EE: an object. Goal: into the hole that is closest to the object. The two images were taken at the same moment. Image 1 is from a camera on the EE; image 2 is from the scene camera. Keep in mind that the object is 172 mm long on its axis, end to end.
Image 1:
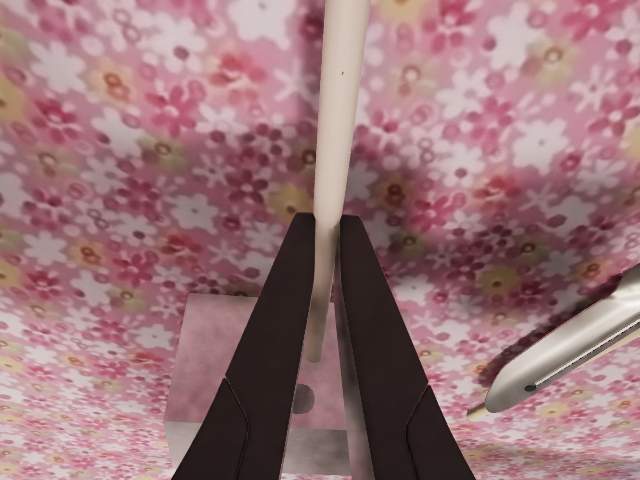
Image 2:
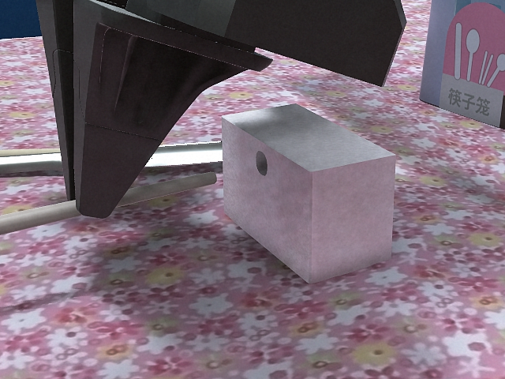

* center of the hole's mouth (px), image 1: [298, 398]
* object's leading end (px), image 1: [313, 356]
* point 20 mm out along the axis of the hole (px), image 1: [305, 363]
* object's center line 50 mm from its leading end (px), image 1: [326, 225]
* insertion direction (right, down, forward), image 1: [-0.11, 0.66, 0.74]
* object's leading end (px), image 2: [214, 177]
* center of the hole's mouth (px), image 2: [261, 163]
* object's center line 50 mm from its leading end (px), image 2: [84, 206]
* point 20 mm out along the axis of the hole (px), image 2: [212, 172]
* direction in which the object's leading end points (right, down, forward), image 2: [0.87, -0.20, 0.46]
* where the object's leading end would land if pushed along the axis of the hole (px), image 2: [258, 168]
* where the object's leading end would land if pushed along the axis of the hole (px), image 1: [306, 389]
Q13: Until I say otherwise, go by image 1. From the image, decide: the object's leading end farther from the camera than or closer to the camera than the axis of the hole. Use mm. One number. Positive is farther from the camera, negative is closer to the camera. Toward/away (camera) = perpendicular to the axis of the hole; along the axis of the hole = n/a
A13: 3.2
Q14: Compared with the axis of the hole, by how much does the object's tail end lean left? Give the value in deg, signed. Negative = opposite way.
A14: 3.1
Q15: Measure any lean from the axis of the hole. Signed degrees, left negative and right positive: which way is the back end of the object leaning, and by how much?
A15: -3.1°
